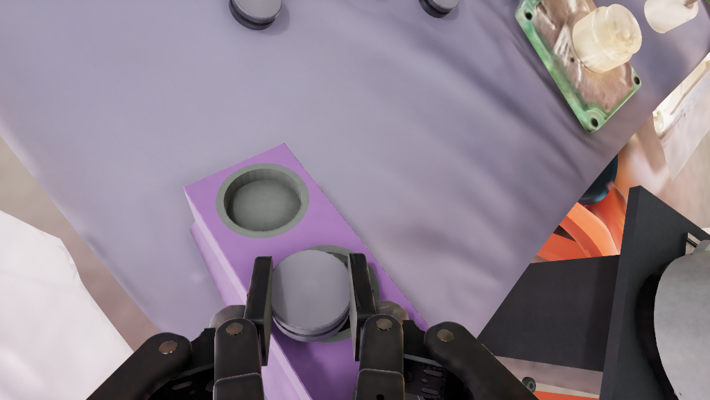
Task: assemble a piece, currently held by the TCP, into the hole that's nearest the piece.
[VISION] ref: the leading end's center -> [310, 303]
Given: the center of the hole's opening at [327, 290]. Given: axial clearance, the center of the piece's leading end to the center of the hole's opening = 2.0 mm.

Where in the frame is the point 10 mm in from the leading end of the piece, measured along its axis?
[310, 293]
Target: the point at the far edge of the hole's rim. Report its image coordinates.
[329, 251]
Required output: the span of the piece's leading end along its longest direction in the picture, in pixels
81
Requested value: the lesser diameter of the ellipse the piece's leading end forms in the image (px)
75
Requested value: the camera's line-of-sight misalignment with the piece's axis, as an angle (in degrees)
23
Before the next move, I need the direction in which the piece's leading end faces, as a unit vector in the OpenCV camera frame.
[-0.07, 0.58, 0.81]
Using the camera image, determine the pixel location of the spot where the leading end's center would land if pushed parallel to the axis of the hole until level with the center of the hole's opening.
[310, 304]
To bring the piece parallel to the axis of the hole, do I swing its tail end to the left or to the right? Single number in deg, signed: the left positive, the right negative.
-1
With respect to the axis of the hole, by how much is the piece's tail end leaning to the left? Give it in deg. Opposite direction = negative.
1
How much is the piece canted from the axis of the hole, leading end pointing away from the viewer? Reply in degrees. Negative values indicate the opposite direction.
0
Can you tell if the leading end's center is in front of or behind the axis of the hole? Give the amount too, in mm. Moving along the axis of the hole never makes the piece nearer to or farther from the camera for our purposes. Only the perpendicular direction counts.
7 mm in front
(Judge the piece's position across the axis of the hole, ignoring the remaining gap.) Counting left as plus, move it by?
-7 mm
